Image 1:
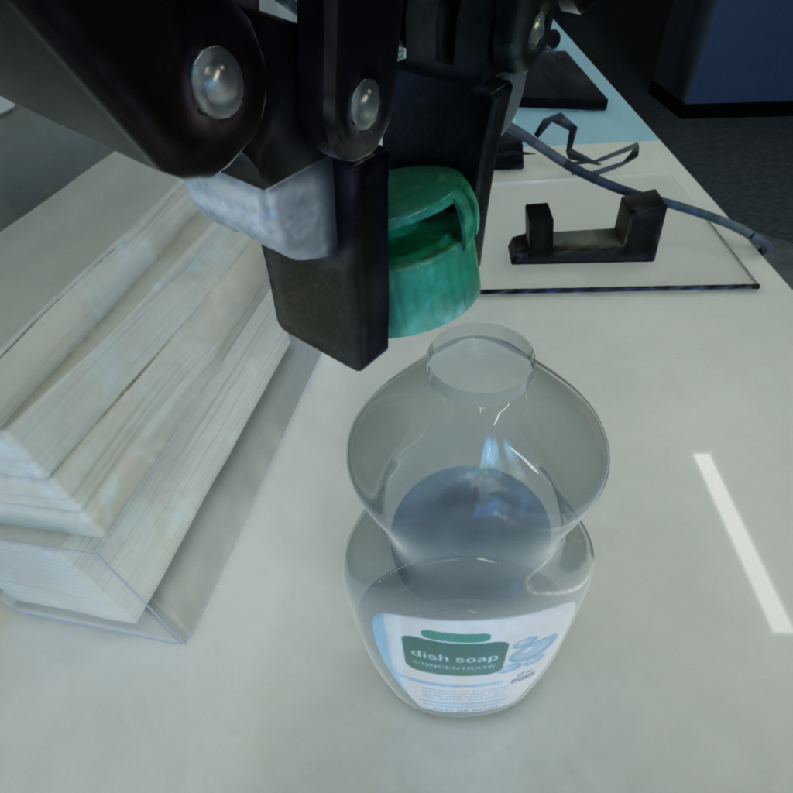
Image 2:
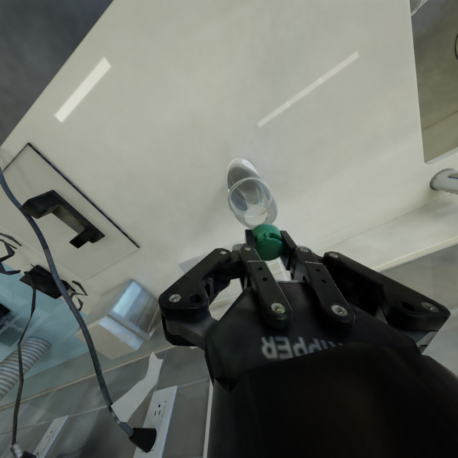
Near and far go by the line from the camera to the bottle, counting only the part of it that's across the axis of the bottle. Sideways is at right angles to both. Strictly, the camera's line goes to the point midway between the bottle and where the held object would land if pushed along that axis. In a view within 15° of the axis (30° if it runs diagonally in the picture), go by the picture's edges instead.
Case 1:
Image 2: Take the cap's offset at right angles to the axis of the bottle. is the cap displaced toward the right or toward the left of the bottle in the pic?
toward the right
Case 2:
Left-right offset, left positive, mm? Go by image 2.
-2.6 mm
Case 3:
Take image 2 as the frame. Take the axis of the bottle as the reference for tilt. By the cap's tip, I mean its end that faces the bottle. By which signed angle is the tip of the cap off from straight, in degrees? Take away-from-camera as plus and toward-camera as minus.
-10°
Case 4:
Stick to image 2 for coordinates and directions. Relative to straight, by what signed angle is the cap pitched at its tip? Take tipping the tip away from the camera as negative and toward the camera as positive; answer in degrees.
+10°
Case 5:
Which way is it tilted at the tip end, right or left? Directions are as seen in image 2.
right
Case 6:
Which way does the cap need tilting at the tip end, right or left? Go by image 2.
Left
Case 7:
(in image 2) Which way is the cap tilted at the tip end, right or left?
Right
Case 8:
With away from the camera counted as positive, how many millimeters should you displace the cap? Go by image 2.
-15.2 mm
